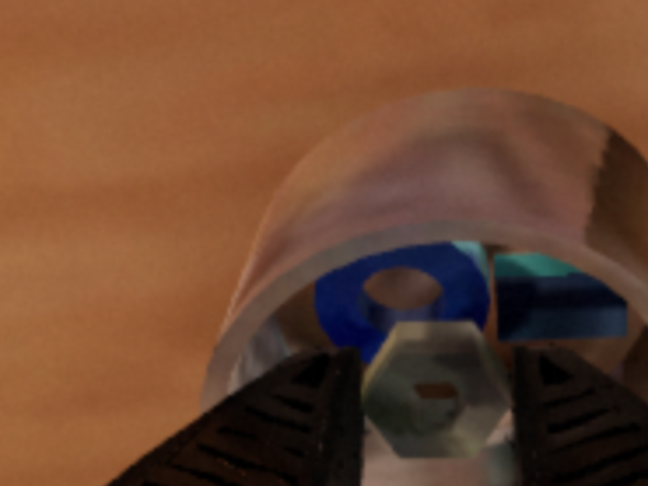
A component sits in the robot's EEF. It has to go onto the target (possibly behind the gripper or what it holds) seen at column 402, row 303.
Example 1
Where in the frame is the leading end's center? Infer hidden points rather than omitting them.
(437, 374)

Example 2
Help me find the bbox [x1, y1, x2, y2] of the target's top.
[313, 231, 490, 370]

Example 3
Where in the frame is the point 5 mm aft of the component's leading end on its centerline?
(435, 407)

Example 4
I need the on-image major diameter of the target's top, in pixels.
177 px

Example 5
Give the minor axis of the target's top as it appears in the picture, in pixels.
139 px

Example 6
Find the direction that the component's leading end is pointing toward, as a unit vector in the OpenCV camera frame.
[0.04, -0.58, 0.81]

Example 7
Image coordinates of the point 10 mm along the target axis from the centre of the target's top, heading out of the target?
(399, 373)

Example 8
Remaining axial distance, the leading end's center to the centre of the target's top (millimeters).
7.0 mm

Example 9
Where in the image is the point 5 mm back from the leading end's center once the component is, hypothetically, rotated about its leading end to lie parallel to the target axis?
(436, 411)

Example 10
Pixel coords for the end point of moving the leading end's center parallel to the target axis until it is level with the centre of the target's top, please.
(437, 325)

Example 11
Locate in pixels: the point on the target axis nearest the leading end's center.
(400, 351)

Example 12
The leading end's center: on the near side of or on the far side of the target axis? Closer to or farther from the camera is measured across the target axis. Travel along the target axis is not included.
far side

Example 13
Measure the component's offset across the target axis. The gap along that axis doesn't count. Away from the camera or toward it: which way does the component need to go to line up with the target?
toward

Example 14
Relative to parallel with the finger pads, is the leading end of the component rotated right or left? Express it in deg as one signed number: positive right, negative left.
0

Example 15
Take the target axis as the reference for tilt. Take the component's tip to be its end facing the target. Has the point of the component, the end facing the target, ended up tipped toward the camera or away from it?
Away from it

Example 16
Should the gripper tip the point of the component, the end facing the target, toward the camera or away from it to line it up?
Toward the camera

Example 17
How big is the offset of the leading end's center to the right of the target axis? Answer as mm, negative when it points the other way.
3.3

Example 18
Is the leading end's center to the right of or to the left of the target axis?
right
